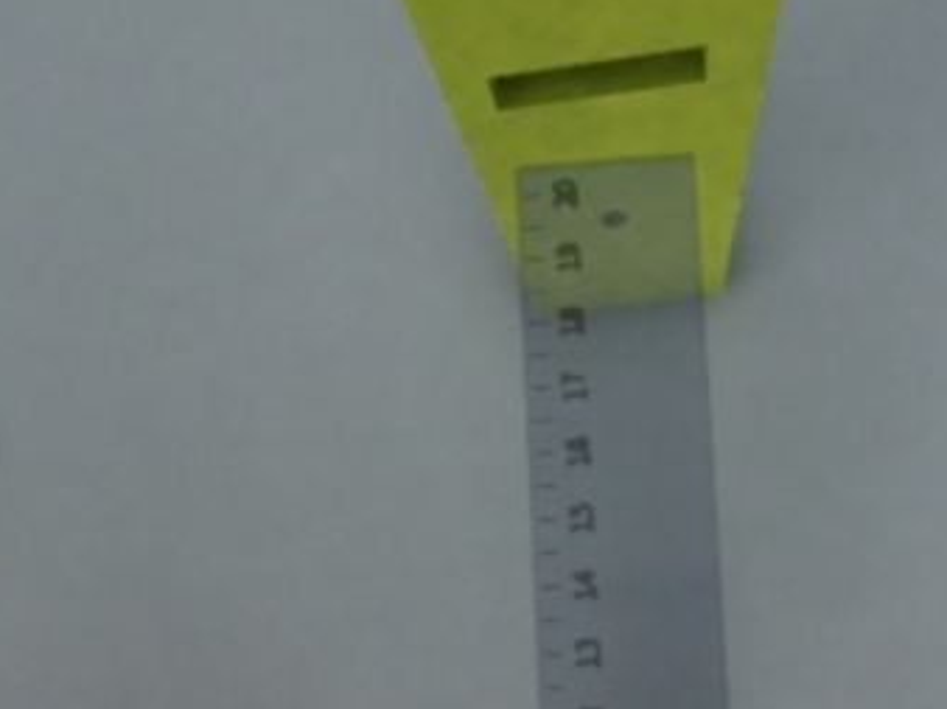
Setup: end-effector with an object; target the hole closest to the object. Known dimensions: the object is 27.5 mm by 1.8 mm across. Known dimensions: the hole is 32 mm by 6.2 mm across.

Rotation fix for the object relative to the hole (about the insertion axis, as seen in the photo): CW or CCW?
CCW
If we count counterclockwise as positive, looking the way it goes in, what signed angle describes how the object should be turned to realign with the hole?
3.5°
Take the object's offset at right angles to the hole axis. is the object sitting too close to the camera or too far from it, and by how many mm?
too far from the camera, 4.6 mm
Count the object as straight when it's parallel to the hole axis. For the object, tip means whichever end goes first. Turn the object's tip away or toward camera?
toward
